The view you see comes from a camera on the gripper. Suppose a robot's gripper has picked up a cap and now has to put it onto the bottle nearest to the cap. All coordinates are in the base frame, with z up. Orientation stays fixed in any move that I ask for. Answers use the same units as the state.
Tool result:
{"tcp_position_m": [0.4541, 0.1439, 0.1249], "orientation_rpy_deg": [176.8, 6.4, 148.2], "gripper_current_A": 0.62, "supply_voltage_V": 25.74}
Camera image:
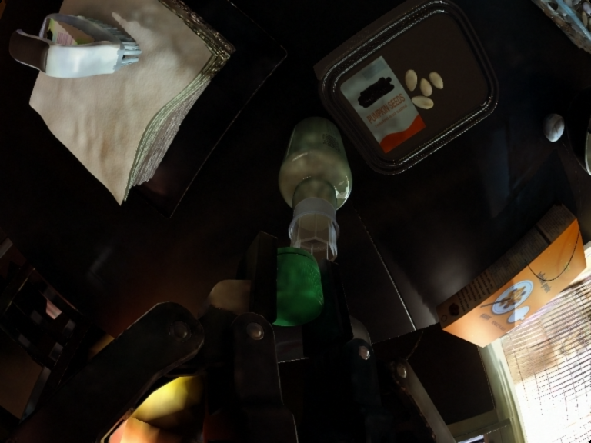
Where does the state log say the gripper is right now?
[0.4541, 0.1439, 0.1249]
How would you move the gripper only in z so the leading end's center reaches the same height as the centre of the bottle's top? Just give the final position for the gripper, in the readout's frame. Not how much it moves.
[0.4541, 0.1439, 0.1176]
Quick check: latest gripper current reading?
0.62 A
